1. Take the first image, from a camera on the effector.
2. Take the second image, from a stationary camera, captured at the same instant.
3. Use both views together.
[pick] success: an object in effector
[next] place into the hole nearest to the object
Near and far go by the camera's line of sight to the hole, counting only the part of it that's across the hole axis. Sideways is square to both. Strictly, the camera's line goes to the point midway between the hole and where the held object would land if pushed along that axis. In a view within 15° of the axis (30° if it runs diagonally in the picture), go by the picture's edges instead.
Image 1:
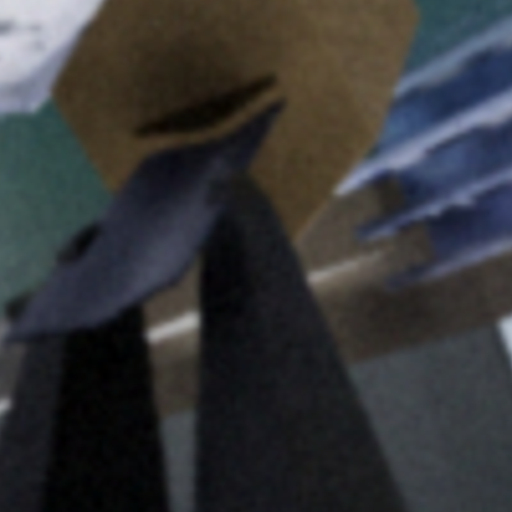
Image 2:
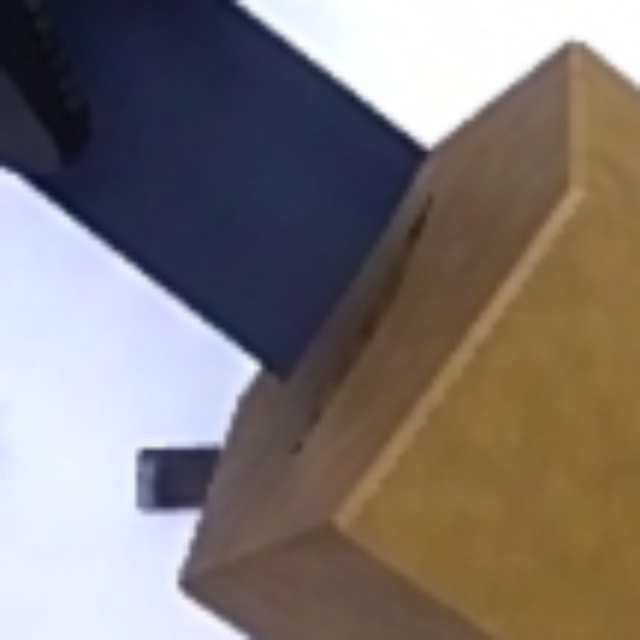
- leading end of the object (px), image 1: (218, 133)
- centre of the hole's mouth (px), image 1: (207, 115)
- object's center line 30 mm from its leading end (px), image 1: (100, 307)
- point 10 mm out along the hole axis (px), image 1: (172, 170)
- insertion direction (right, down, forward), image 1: [0.22, -0.35, 0.91]
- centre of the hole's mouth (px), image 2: (378, 311)
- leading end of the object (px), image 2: (368, 258)
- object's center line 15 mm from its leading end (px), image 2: (119, 65)
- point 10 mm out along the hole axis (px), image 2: (213, 188)
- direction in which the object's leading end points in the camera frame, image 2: [0.79, 0.61, -0.06]
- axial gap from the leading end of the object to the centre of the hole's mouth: 2.1 mm
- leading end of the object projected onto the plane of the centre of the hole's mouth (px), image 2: (401, 283)
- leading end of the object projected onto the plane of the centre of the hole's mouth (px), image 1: (224, 122)
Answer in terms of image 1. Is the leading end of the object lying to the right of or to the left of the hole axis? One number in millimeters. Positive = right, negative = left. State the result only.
1.8
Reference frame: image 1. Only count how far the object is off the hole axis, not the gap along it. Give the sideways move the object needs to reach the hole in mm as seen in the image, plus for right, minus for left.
-1.8 mm
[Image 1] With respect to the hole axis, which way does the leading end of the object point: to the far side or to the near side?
far side
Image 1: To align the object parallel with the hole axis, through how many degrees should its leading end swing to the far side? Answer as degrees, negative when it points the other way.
-6
